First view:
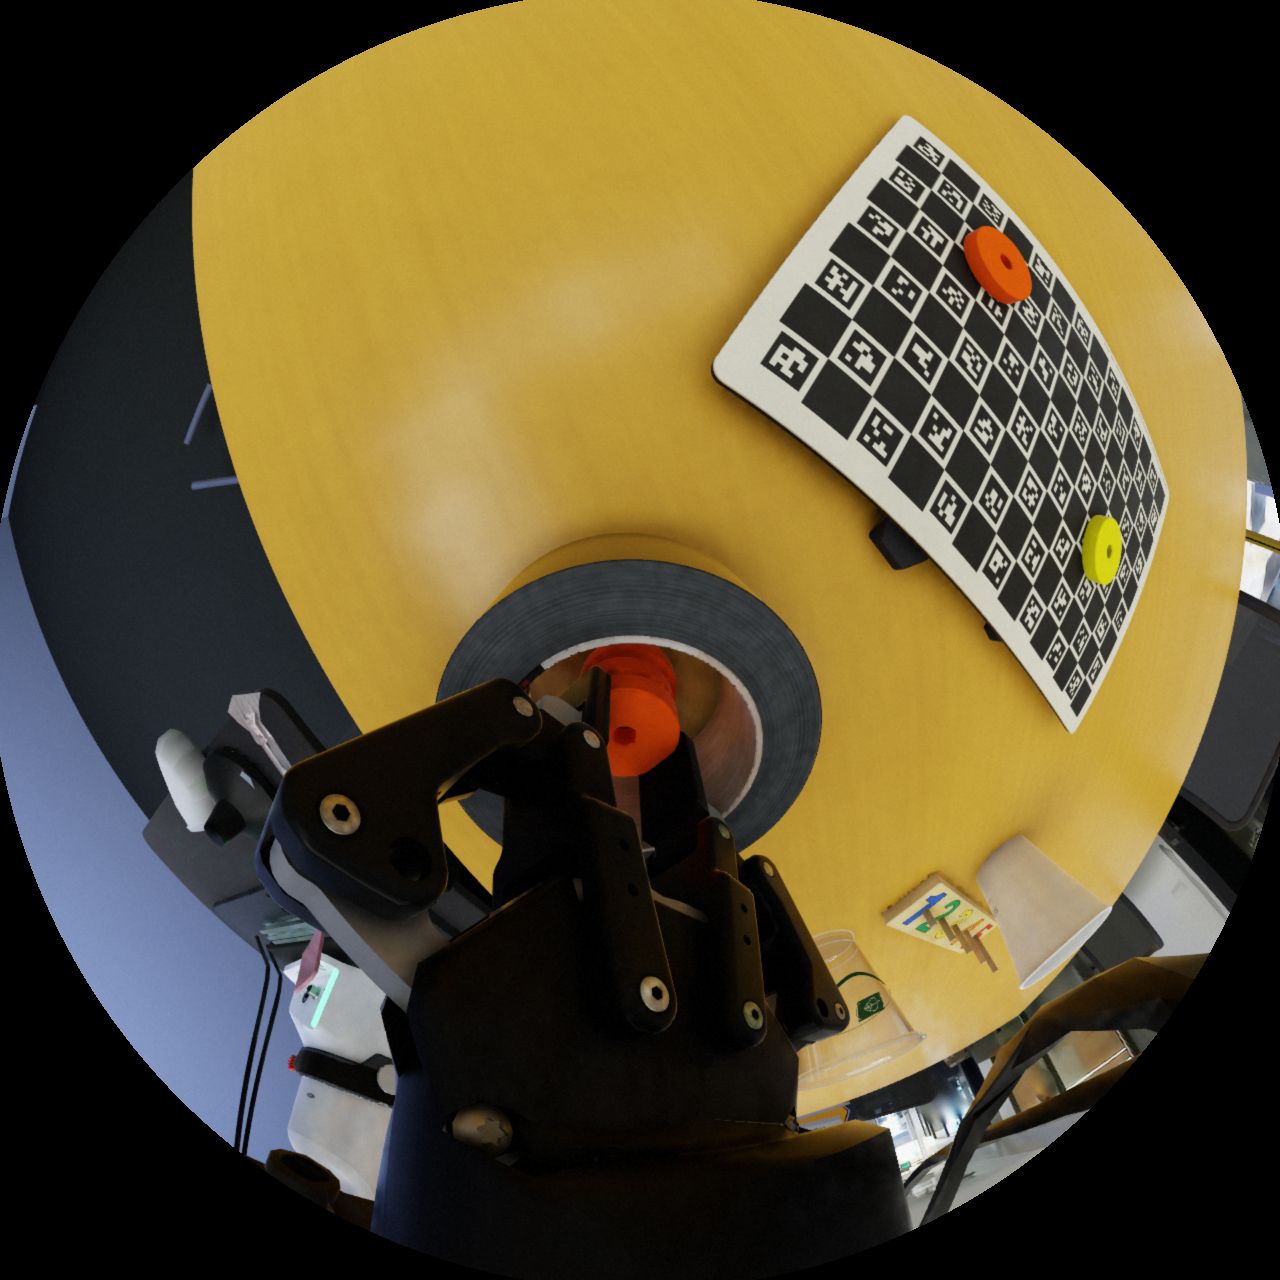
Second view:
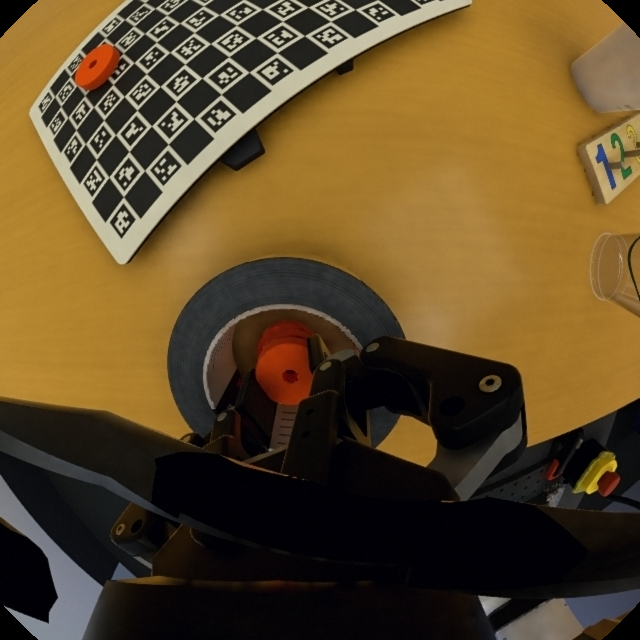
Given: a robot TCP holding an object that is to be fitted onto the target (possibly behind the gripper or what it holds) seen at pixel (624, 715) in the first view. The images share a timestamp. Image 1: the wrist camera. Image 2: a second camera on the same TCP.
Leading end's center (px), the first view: [624, 718]
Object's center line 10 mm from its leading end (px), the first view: [624, 736]
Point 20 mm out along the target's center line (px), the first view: [625, 748]
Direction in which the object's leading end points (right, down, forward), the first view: [-0.04, -0.42, 0.91]
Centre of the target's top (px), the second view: [291, 365]
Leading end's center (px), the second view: [290, 367]
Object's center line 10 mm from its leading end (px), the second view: [290, 376]
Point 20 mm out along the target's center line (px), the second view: [288, 382]
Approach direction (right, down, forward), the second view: [-0.03, -0.27, 0.96]
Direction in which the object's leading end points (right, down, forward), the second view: [-0.08, -0.30, 0.95]
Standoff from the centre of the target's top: 2.6 mm
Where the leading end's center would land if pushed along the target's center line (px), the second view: [290, 365]
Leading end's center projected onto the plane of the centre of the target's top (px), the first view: [624, 715]
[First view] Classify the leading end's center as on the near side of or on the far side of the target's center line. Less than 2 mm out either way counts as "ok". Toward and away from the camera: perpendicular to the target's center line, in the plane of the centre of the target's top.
ok
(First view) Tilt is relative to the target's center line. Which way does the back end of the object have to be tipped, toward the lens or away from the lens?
Toward the lens
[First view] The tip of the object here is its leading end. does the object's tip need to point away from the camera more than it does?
yes
